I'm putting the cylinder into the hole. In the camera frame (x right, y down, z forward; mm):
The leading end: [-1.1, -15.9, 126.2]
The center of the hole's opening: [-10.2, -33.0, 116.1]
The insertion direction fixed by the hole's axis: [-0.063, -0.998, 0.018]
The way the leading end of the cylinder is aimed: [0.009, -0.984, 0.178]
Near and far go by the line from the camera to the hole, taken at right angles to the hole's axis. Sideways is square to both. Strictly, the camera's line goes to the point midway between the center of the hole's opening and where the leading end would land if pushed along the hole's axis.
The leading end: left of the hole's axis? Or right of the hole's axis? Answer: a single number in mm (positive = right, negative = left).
8
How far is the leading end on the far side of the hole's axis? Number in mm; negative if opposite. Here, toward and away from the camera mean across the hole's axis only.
10
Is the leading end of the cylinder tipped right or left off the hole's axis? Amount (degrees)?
4.4° right
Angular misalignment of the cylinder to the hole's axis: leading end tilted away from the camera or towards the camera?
Away
